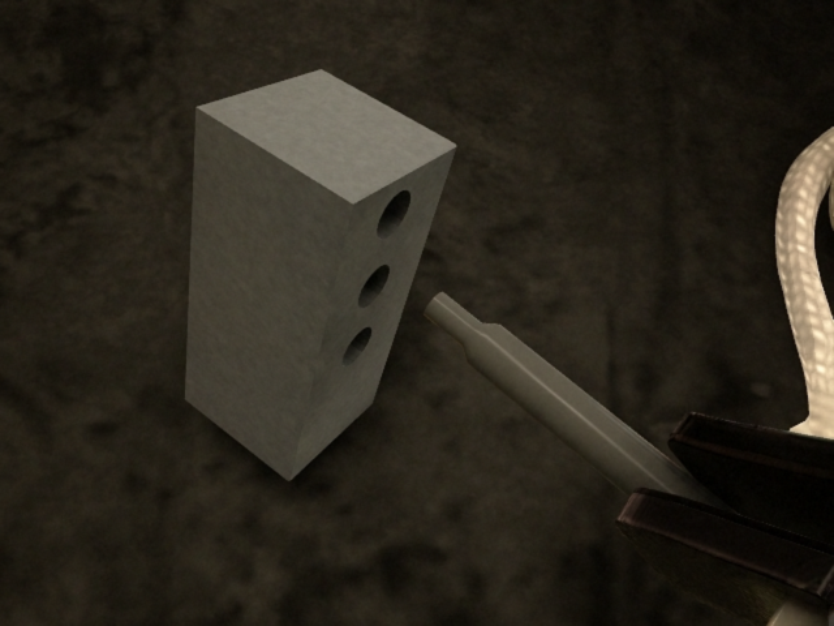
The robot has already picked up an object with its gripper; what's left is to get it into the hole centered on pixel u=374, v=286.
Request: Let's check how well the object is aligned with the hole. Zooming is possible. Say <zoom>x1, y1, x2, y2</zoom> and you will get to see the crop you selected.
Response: <zoom>300, 130, 600, 430</zoom>
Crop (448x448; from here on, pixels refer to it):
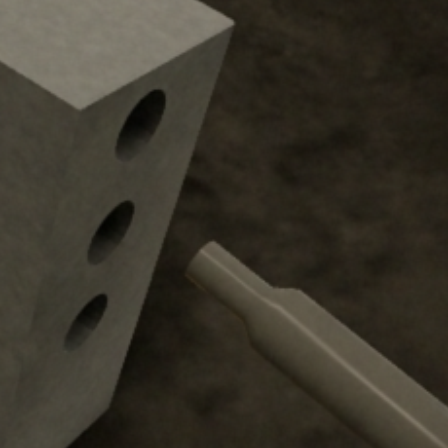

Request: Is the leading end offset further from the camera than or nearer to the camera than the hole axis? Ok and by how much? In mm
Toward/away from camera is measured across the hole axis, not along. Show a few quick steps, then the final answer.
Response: Leading end at (200, 258), hole at (111, 233)
Gap along the axis ≈ 15.3 mm
Pushed straight in, it lands at (110, 201)
Its miss has a component of 17.6 px nearer to the camera
Scale that way ≈ 2.49 px/mm
Offset = 17.6 / 2.49 = 7.1 mm
Answer: Nearer, 7.1 mm

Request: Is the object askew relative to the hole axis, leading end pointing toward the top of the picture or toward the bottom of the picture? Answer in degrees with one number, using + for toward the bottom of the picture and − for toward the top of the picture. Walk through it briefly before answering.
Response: Leading end at (200, 258)
30 mm back along its center line: (378, 403)
If it were straight, that would be at (393, 382)
The difference has a component of 25.2 px toward the bottom of the picture
At about 7.91 px/mm, that's 25.2 / 7.91 = 3.2 mm
Its back end leans asin(3.2 / 30) = 6° that way, so its leading end points toward the top of the picture
Answer: -6
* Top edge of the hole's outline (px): (131, 201)
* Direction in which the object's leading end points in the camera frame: [-0.74, -0.61, 0.27]
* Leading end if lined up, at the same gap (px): (196, 288)
